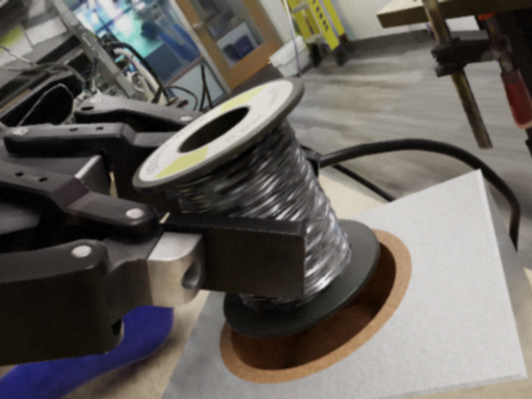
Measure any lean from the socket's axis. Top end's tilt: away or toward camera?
toward
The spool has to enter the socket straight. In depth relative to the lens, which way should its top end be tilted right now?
Away from the lens
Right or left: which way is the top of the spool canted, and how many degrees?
Right, 3.0 degrees
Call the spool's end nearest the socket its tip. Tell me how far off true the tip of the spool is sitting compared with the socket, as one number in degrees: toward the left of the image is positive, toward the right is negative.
3.0°
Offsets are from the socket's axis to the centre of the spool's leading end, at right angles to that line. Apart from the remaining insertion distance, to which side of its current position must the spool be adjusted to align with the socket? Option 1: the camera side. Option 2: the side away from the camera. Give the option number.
1
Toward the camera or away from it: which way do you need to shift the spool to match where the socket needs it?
Toward
